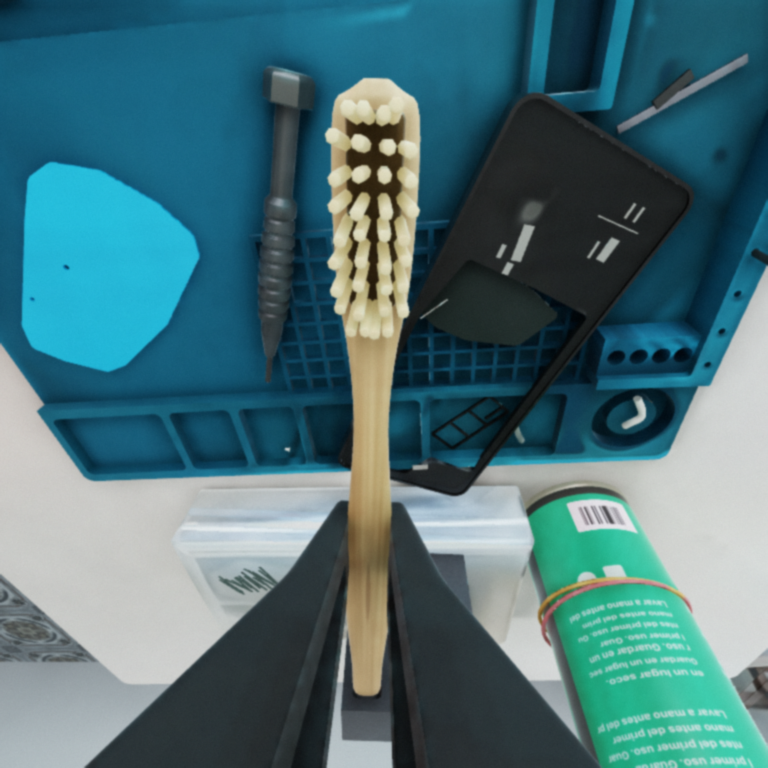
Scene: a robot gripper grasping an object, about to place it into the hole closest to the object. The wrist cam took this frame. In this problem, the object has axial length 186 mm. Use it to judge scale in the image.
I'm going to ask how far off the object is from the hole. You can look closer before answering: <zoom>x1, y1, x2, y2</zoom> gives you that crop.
<zoom>310, 620, 410, 720</zoom>
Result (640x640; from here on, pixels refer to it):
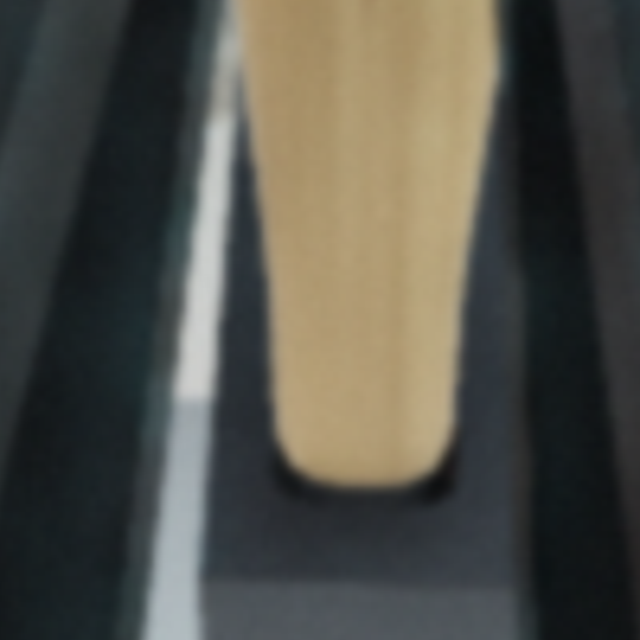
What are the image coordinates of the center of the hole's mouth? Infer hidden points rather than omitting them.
[366, 452]
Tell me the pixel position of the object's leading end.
[363, 460]
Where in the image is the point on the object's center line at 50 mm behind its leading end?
[371, 53]
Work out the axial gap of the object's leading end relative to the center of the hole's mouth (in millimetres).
5.9 mm
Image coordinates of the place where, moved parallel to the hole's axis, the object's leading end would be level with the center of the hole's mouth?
[361, 496]
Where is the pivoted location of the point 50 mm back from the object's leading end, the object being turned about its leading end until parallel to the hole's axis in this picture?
[385, 73]
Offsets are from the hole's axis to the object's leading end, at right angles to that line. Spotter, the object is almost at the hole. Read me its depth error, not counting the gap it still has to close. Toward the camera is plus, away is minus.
+2.3 mm
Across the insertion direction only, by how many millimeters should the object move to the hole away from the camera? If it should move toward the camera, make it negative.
+2.3 mm
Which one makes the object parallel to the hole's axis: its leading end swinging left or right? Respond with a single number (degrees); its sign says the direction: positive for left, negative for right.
1
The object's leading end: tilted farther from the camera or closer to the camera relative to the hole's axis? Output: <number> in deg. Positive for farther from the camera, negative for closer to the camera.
-1
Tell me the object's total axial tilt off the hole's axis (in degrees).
1°
